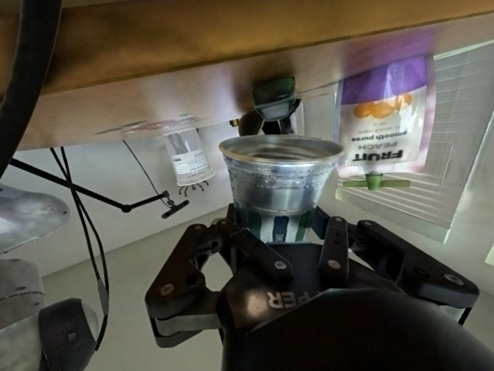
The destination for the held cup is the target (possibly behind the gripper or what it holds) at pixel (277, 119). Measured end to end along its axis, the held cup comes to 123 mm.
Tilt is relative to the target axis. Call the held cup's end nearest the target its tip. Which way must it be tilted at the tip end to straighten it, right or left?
left
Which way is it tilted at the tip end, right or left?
right
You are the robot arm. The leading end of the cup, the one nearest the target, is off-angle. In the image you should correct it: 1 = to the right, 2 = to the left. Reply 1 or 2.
2
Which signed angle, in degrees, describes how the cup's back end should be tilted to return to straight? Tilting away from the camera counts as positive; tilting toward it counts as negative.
-2°
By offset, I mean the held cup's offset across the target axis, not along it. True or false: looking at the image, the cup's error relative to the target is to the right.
False
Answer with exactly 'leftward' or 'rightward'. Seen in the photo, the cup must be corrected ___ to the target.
rightward
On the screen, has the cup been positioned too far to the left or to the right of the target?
It has been positioned too far to the left.
